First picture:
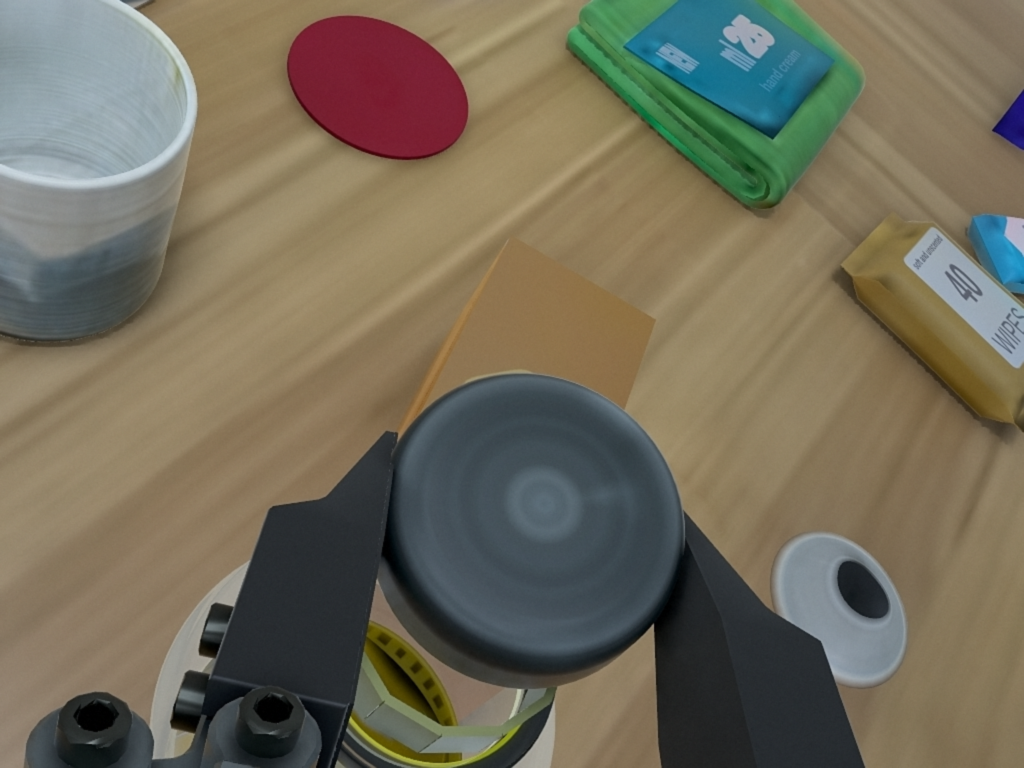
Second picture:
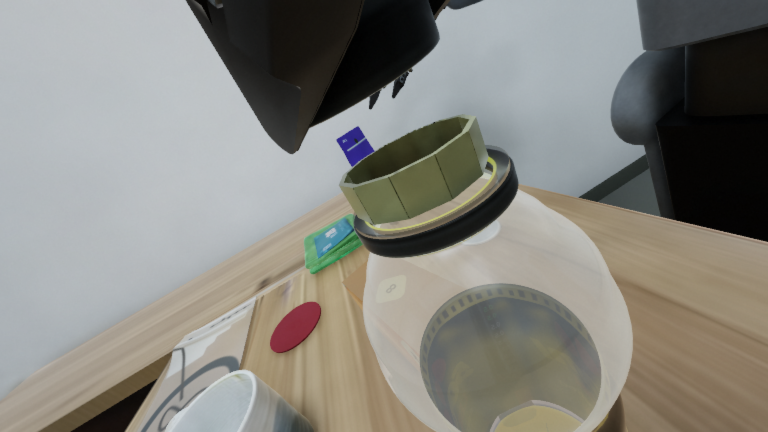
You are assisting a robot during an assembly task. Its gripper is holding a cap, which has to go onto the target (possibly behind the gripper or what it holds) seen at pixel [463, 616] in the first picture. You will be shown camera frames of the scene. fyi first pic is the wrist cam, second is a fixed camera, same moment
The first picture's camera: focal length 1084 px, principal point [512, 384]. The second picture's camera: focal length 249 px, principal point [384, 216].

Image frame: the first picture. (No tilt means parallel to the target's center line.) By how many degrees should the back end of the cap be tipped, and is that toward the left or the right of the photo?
9°, toward the right.
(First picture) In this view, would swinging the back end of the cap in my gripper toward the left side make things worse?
Yes
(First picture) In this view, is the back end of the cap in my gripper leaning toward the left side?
Yes
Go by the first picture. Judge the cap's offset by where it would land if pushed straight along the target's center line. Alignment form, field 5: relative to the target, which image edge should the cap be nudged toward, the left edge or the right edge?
Left edge
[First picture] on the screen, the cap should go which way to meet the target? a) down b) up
a
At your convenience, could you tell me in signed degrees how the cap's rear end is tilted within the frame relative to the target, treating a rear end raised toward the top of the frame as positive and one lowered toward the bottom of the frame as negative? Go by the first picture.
-5°
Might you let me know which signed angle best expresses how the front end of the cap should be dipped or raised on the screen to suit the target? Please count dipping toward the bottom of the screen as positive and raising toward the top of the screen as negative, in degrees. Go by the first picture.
+5°
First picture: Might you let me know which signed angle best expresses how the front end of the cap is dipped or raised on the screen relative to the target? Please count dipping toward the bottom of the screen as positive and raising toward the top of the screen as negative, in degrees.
-5°
